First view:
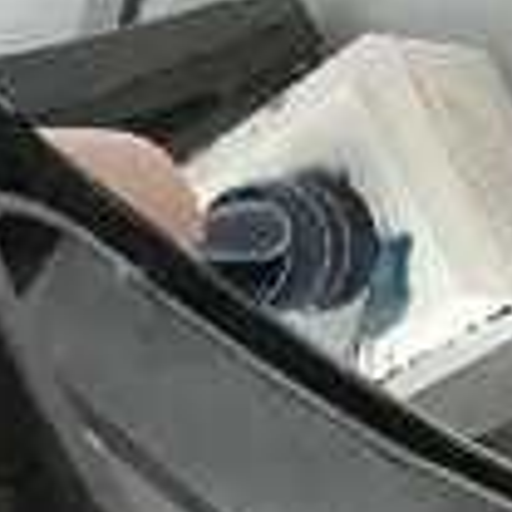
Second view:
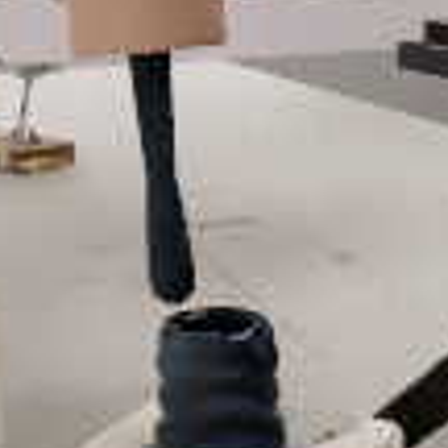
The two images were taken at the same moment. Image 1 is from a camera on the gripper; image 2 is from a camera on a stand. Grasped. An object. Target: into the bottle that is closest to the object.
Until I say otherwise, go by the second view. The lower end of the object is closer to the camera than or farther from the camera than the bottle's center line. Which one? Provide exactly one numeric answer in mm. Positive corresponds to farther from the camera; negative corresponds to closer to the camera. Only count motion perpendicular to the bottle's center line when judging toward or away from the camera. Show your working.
The second view: leading end at [174, 303], bottle at [215, 321]
The first view: leading end at [272, 229], bottle at [241, 250]
Let g be the gap along the axis, d the offset away from the second view's camera, and s the offset to the right in the second view
s ≈ -3.9 mm
In the second view it looks 1.9 mm out along the axis: 0.96 g + 0.28 d = 1.9
In the first view it looks -2.8 mm out along the axis: 0.57 g - 0.63 d + 0.54 s = -2.8
Solving: g = 1.3 mm, d = 2.3 mm
=> 2.3
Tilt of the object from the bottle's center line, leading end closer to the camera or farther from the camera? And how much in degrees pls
closer, 5 deg
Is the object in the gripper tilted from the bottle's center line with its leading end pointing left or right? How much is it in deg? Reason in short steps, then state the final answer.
Leading end at [174, 303]
20 mm back along its center line: [153, 101]
If it were straight, that would be at [167, 102]
The difference has a component of 14.5 px left
At about 10.29 px/mm, that's 14.5 / 10.29 = 1.4 mm
Its tail end leans asin(1.4 / 20) = 4° that way, so its leading end points right
=> right, 4 deg
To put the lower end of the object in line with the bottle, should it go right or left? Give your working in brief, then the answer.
Leading end at [174, 303], bottle at [215, 321]
Gap along the axis ≈ 1.3 mm
Pushed straight in, it lands at [175, 316]
Its miss has a component of 39.7 px left
Scale that way ≈ 10.15 px/mm
Offset = 39.7 / 10.15 = 3.9 mm
=> right
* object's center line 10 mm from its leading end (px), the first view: [215, 234]
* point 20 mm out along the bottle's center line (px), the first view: [92, 267]
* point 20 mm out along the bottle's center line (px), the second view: [208, 118]
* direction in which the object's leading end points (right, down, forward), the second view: [0.08, 0.99, 0.08]
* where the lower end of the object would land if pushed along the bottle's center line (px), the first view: [281, 228]
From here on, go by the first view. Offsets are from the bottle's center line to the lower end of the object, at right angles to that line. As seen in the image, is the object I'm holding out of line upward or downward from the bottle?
upward
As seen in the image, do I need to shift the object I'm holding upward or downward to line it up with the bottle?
downward
